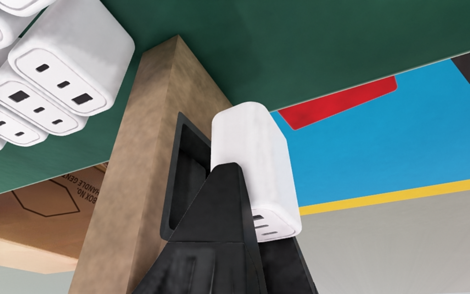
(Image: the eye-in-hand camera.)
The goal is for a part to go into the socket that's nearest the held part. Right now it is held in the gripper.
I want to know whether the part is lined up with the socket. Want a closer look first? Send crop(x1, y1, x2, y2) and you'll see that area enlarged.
crop(90, 44, 340, 294)
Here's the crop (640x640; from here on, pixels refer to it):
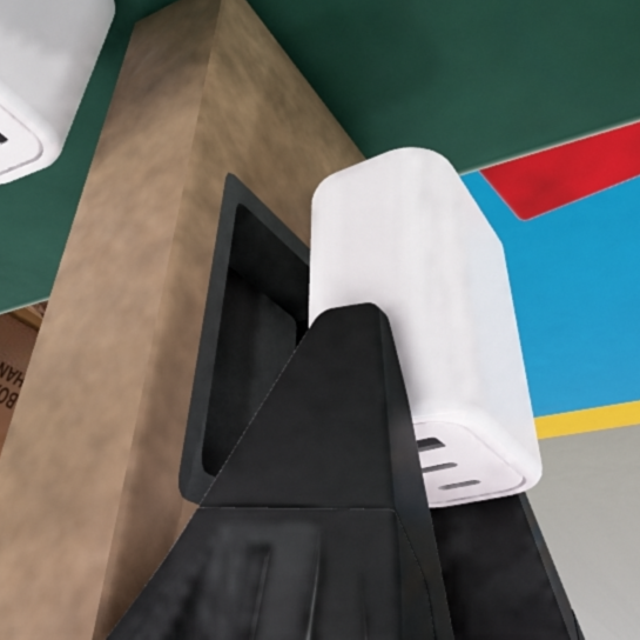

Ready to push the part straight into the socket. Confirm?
Not yet. Shift the part 2.3 mm farther from the camera. Then guide it straight in.

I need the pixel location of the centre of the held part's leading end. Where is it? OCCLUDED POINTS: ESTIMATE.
(352, 352)

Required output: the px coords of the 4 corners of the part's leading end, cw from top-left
(305, 198), (388, 285), (400, 509), (297, 455)

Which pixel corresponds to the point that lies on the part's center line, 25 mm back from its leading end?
(472, 317)

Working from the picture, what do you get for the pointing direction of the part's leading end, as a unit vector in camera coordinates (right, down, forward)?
[-0.88, 0.30, 0.37]

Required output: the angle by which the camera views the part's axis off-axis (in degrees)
65°

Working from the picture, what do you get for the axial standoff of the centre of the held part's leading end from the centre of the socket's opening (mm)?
15.2 mm

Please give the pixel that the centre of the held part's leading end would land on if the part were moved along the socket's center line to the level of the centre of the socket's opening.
(287, 368)
